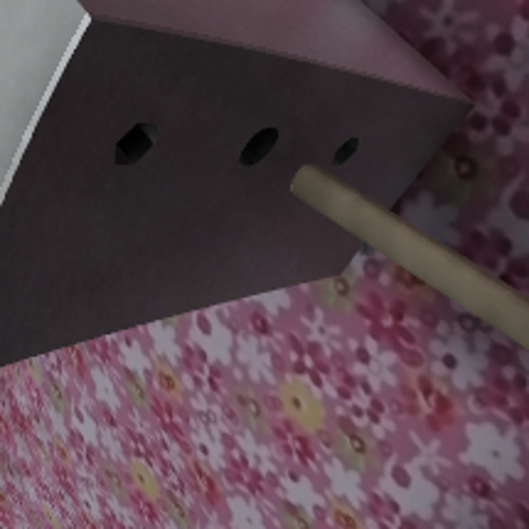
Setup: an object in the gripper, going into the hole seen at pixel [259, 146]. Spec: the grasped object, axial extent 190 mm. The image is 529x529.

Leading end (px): [300, 176]
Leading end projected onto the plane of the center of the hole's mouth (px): [284, 160]
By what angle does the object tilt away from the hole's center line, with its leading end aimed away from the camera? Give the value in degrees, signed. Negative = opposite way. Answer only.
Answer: -1
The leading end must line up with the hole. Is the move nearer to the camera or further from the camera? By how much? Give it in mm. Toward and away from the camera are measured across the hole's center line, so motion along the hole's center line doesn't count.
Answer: 7.4 mm nearer
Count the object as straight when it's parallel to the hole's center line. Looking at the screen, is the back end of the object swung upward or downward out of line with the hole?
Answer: upward
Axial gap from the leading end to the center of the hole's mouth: 3.2 mm
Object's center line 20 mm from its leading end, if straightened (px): [410, 286]
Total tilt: 11°
